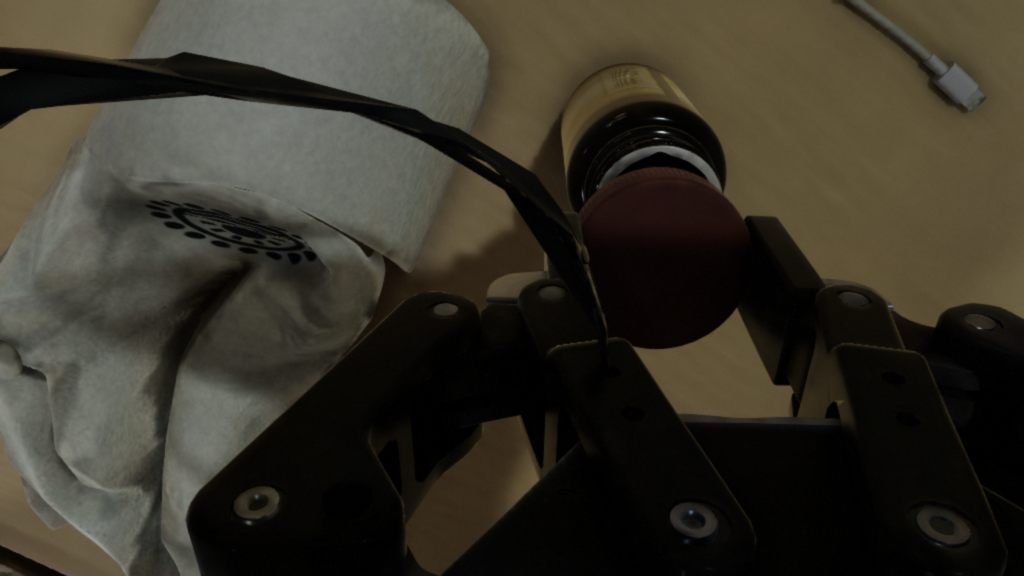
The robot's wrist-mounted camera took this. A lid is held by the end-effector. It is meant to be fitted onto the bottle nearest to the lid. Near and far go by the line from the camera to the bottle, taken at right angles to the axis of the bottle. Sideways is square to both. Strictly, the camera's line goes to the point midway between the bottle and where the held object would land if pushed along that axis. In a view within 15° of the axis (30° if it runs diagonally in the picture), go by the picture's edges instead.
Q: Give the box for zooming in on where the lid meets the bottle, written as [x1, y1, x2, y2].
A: [480, 100, 810, 430]
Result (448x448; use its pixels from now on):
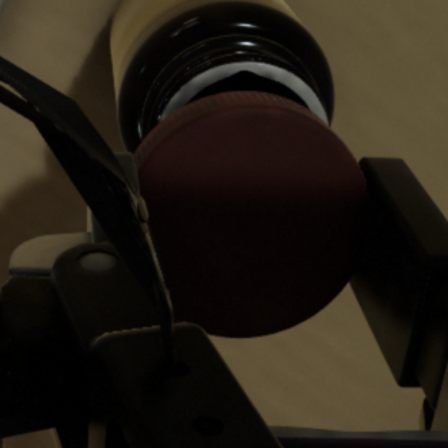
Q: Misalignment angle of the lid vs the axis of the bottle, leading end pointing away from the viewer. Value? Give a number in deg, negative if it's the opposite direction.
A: 6
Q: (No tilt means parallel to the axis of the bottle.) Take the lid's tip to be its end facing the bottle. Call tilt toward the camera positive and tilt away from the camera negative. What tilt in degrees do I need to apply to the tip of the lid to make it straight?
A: +6°
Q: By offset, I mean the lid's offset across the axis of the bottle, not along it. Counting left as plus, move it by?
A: -4.6 mm
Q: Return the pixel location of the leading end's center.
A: (236, 207)
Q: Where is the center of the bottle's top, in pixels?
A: (241, 148)
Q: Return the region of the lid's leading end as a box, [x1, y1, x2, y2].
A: [117, 90, 355, 315]
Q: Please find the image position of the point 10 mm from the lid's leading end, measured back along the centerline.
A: (245, 226)
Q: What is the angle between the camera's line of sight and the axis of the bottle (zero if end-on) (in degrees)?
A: 23
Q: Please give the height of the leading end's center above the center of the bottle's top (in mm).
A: 28.1
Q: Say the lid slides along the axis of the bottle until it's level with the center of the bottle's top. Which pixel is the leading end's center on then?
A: (216, 149)
